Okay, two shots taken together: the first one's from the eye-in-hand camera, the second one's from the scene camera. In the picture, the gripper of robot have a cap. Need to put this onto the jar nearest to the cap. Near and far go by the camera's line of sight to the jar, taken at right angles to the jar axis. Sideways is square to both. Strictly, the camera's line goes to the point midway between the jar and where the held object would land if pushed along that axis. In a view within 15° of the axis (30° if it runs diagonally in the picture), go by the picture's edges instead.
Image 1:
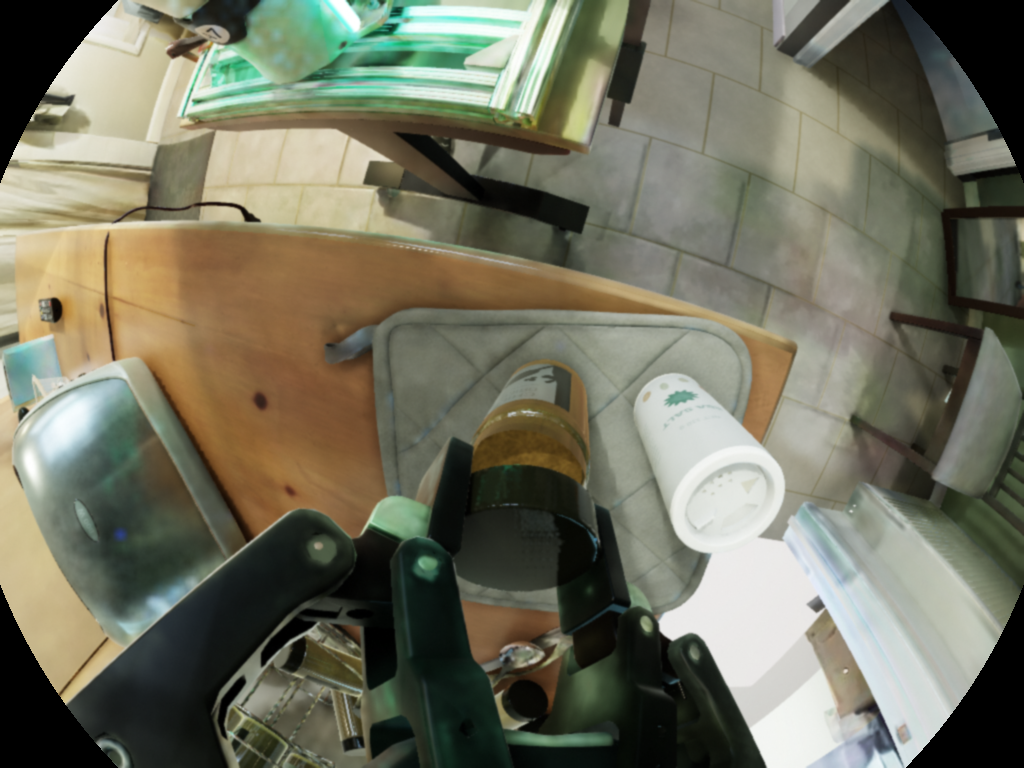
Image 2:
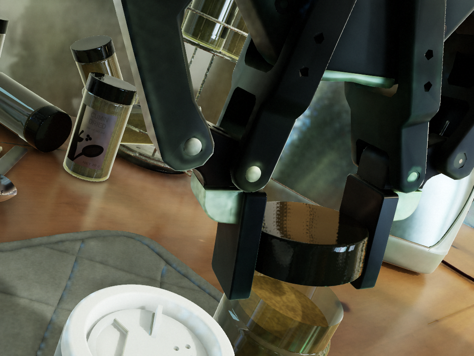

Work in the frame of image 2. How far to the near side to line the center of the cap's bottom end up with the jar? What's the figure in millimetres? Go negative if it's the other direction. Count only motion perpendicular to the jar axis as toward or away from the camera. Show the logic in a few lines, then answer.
Image 2: leading end at (299, 256), jar at (282, 306)
Image 1: leading end at (518, 517), jar at (525, 474)
Let g be the gap along the axis, d the offset away from image 2's camera, and s the offset to the right in image 2
s ≈ -2.8 mm
In image 2 it looks 18.1 mm out along the axis: 0.87 g + 0.48 d = 18.1
In image 1 it looks 1.2 mm across the axis (right is positive): -0.87 d - 0.49 s = 1.2
Solving: g = 20.7 mm, d = 0.2 mm
Answer: 0.2
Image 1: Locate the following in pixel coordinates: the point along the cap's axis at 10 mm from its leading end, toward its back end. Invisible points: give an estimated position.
(517, 546)
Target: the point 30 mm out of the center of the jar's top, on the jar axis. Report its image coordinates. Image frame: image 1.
(510, 529)
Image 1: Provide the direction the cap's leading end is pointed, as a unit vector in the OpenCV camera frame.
[0.04, -0.53, 0.85]
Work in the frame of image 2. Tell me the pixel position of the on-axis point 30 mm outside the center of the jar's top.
(317, 238)
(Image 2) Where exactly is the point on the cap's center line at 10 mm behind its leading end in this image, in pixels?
(303, 229)
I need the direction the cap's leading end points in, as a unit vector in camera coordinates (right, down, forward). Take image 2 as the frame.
[-0.10, 0.97, 0.24]
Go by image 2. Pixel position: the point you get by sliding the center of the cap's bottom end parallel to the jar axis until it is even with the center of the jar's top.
(275, 302)
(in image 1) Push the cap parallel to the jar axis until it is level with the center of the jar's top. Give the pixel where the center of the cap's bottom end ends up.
(527, 481)
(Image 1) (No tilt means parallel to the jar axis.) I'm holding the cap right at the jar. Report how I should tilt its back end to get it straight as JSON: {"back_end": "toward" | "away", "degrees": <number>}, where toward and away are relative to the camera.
{"back_end": "toward", "degrees": 14}
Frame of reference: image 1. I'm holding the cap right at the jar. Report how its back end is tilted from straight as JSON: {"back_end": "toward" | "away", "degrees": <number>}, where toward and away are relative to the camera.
{"back_end": "away", "degrees": 14}
